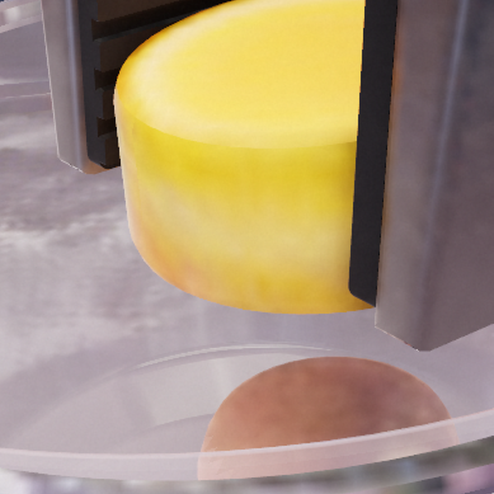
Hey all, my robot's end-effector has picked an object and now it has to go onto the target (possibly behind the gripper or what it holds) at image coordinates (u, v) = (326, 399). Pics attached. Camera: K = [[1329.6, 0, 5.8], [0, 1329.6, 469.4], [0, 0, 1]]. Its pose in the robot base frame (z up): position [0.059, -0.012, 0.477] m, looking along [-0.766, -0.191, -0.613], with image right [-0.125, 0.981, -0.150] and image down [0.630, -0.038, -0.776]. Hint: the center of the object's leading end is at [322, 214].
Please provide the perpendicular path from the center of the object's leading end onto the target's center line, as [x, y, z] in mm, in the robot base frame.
[-0.2, 0.3, 0.0]

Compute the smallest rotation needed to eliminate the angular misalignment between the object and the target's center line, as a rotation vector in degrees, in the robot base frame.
[-2, -2, 0]

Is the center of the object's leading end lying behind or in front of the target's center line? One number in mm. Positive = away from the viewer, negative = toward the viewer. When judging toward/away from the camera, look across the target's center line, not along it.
-0.2

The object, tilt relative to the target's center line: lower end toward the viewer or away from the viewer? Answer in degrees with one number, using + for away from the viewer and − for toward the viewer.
2

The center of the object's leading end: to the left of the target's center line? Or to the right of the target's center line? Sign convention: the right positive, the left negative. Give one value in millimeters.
-0.2

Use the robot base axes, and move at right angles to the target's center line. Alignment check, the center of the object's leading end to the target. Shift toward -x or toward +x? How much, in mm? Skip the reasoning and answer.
-x, 0.2 mm

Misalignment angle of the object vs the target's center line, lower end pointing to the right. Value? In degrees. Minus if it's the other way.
2

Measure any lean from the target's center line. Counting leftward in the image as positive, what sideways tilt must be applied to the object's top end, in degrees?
-2°

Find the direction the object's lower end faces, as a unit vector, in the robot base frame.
[-0.03, 0.04, -1.00]

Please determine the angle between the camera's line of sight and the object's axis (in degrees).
60°

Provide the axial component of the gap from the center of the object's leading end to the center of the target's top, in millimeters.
19.4 mm

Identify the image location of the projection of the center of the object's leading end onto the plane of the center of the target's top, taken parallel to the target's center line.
[323, 401]

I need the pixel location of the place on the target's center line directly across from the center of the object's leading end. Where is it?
[325, 213]
